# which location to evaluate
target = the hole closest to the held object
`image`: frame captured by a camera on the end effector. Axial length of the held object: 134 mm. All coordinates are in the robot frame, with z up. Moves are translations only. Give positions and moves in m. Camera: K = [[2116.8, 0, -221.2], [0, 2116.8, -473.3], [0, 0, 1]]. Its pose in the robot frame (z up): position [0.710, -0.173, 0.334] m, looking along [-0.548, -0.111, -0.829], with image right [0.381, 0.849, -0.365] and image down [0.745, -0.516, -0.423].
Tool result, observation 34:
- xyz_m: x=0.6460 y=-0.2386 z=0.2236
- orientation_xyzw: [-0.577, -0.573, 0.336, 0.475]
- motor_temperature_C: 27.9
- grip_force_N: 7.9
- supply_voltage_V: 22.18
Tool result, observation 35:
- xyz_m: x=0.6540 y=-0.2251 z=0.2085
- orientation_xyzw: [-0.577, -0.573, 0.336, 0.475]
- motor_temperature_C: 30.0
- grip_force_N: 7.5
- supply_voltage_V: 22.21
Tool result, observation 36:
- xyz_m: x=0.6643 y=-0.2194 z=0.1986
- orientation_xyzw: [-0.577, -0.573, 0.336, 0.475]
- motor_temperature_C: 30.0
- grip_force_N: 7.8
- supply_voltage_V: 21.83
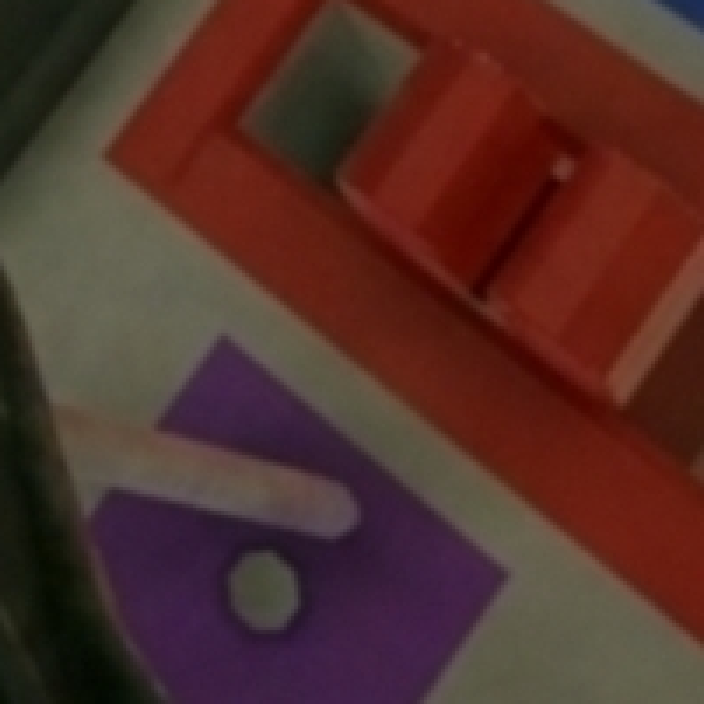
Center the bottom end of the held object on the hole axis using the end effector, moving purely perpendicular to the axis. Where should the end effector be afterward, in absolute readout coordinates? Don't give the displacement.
x=0.6664 y=-0.2310 z=0.1986
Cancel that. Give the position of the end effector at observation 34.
x=0.6460 y=-0.2386 z=0.2236
